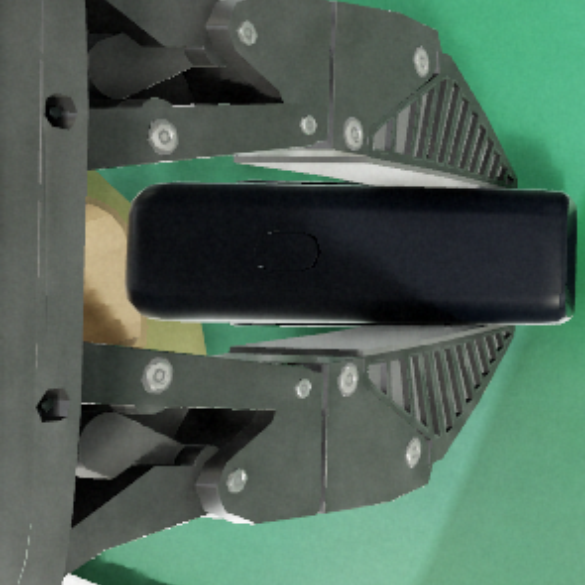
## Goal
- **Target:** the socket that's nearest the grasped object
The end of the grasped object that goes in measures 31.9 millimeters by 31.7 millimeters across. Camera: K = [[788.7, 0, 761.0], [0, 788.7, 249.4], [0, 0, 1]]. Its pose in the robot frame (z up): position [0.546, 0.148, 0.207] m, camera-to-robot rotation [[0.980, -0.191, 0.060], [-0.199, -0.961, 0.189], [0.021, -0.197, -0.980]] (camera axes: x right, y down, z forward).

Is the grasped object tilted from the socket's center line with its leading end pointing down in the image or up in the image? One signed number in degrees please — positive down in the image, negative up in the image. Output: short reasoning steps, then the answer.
Leading end at [164, 252]
50 mm back along its center line: [381, 255]
If it were straight, that would be at [374, 192]
The difference has a component of 63.0 px down in the image
At about 4.22 px/mm, that's 63.0 / 4.22 = 14.9 mm
Its back end leans asin(14.9 / 50) = 17° that way, so its leading end points up in the image
Answer: -17
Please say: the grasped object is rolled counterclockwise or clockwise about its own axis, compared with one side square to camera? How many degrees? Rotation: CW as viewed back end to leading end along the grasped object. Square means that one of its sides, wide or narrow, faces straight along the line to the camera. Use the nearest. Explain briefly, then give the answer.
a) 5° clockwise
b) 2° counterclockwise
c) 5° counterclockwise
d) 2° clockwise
Across its leading end, its midline runs from [161, 311] to [167, 193]
Square to the camera, that would run from [163, 311] to [166, 193]
So it's rolled about 2° clockwise
Answer: d
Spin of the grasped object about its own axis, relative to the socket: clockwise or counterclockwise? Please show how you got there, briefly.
Across its leading end, its midline runs from [161, 311] to [167, 193]
Matched to the socket, that would run from [155, 311] to [173, 195]
So it's rolled about 9° counterclockwise
Answer: Counterclockwise
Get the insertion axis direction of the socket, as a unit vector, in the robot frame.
[-0.99, -0.11, 0.00]
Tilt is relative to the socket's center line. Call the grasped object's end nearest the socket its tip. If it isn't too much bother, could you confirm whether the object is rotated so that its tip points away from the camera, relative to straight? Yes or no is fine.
Yes
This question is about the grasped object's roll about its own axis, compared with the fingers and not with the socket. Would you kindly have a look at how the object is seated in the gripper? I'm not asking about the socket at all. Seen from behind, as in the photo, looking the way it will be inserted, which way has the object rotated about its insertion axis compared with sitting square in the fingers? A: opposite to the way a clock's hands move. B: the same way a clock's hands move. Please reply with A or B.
B
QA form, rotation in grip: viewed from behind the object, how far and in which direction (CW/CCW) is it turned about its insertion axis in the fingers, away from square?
3° CW
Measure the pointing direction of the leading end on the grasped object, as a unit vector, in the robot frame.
[-0.98, 0.20, 0.04]
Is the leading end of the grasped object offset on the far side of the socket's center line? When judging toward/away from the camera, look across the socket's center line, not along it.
Yes
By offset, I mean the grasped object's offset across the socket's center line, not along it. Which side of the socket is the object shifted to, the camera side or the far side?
The far side, 9.5 mm.
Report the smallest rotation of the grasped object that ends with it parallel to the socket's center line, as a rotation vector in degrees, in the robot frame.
[0, -2, 18]
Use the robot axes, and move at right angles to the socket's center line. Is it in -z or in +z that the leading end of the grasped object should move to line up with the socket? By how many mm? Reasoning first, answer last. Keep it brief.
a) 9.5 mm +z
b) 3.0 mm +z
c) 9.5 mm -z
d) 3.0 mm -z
Move down in the image ≈ -2.0 mm, along [0.10, -0.92, -0.38]
Move away from the camera ≈ -9.5 mm, along [-0.04, 0.38, -0.92]
z: -2.0 × -0.38 + -9.5 × -0.92 = 9.5 mm
Answer: a
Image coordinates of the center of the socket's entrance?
[73, 269]
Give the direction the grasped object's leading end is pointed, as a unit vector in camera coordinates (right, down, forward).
[-1.00, -0.02, -0.06]
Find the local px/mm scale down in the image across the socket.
4.7
